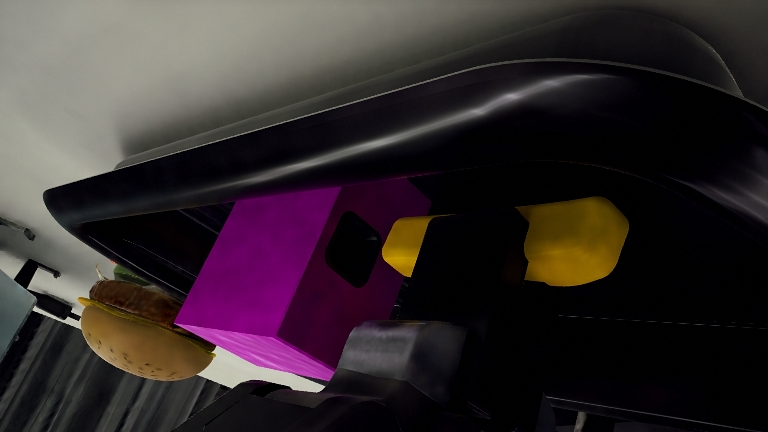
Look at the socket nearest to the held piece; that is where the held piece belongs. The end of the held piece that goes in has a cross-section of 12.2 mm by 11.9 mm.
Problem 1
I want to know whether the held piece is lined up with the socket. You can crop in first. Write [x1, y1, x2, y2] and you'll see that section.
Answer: [240, 100, 560, 420]
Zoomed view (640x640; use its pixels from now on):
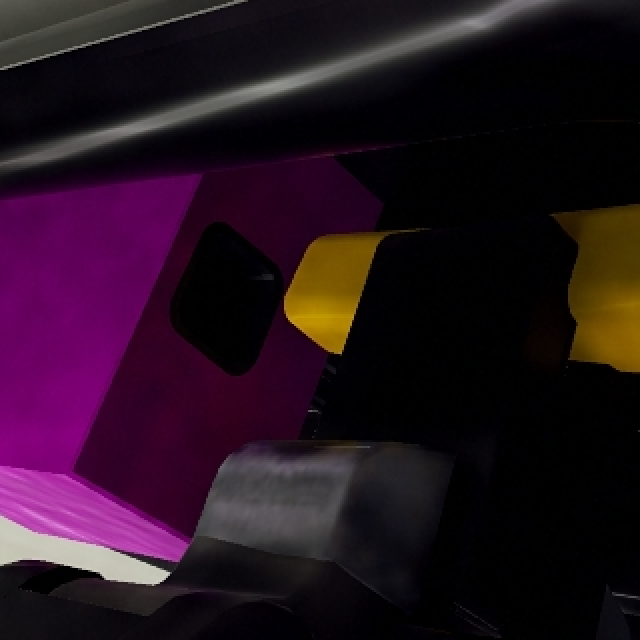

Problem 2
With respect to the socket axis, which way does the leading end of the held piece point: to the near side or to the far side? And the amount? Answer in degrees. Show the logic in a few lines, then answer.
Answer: Leading end at [312, 297]
30 mm back along its center line: [527, 289]
If it were straight, that would be at [527, 291]
The difference has a component of 0.6 px to the near side
At about 5.82 px/mm, that's 0.6 / 5.82 = 0.1 mm
Its back end leans asin(0.1 / 30) = 0° that way
Answer: 0 degrees

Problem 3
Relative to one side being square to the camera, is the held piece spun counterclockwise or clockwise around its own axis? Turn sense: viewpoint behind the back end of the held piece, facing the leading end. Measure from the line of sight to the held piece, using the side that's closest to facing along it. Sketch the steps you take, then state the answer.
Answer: Across its leading end, its midline runs from [297, 334] to [327, 260]
Square to the camera, that would run from [314, 340] to [310, 254]
So it's rolled about 33° clockwise
Answer: clockwise

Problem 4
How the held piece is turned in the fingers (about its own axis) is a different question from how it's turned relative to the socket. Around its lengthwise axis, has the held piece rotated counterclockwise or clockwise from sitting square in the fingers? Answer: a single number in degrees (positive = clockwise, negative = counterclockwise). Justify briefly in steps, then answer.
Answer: Across its leading end, its midline runs from [297, 334] to [327, 260]
Square in the fingers, that would run from [297, 335] to [326, 260]
So it's rolled about 2° clockwise
Answer: 2

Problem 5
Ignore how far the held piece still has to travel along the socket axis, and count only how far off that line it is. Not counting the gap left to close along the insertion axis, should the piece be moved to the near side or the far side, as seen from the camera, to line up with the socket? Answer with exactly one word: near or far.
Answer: near

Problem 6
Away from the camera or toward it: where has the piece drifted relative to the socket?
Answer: Away from it

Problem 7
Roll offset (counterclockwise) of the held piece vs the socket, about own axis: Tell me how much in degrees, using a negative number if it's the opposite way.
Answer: -2

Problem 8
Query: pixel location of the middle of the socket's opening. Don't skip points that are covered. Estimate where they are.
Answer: [229, 298]

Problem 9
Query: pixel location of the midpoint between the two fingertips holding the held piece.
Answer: [521, 277]

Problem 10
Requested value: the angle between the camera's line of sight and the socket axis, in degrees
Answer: 42

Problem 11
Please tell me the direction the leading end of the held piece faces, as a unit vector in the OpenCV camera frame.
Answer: [-0.70, 0.06, 0.71]

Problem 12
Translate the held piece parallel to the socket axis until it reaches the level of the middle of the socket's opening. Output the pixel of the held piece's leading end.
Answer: [255, 298]

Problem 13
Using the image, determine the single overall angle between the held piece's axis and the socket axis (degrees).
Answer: 0
